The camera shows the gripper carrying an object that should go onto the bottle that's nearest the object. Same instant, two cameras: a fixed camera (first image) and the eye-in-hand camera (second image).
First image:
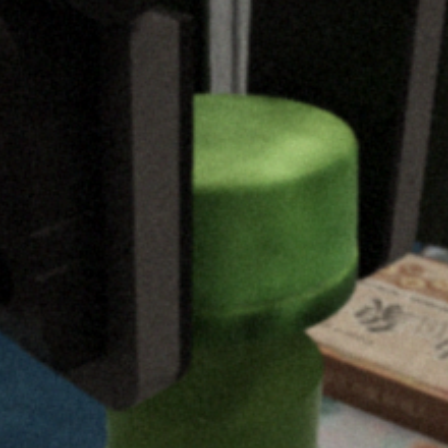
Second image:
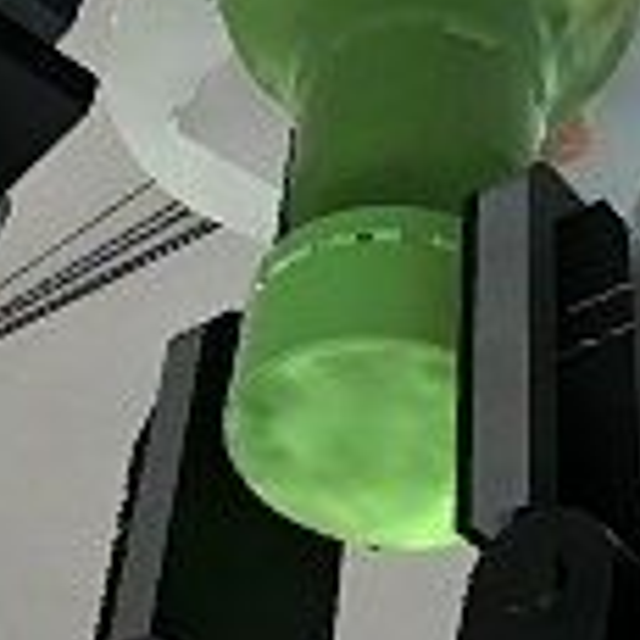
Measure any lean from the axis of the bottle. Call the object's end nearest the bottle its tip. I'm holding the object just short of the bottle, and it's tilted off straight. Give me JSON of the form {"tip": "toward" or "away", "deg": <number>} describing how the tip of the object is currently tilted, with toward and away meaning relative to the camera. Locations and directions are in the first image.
{"tip": "toward", "deg": 2.6}

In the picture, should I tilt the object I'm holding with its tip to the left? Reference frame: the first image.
Yes

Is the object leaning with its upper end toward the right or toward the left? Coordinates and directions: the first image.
Its upper end is leaning toward the left.

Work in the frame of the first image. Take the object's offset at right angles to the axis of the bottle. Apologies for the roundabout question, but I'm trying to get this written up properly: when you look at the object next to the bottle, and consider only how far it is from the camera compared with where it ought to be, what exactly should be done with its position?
Move it farther from the camera

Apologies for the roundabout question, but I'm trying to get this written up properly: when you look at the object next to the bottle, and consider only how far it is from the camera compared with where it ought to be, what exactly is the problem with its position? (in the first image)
It's too close to the camera

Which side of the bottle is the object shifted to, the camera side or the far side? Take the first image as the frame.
The camera side, 2.0 mm.
